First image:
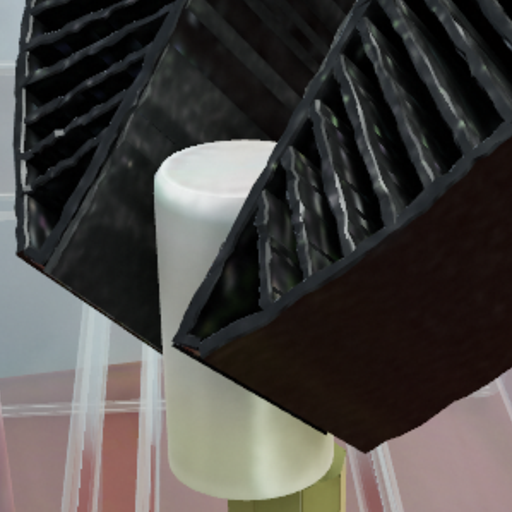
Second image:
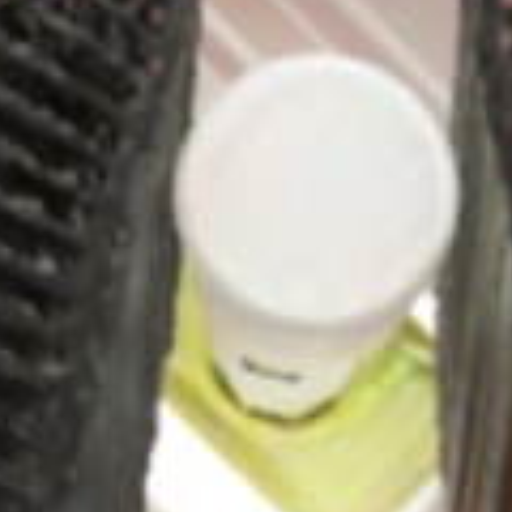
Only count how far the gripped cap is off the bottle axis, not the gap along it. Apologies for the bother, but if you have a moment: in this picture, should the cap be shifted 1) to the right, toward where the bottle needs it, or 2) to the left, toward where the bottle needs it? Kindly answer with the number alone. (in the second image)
2

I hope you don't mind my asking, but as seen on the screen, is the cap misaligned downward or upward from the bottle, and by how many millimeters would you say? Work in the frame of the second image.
Upward, 3.8 mm

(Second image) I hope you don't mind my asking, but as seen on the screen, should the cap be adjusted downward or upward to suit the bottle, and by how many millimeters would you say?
Downward, 3.8 mm
